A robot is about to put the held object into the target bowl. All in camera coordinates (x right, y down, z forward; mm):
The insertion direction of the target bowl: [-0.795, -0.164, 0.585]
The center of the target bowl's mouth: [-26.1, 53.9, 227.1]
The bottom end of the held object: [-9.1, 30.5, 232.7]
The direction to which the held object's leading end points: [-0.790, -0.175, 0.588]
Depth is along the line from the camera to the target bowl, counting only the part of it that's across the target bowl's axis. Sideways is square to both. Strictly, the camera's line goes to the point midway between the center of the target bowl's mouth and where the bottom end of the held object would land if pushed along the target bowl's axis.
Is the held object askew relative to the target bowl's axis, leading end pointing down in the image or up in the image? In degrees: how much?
0.7° up

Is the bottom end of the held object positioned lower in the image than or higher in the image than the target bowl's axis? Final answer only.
Higher

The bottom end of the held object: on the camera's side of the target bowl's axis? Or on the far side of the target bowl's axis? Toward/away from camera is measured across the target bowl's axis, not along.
Far side
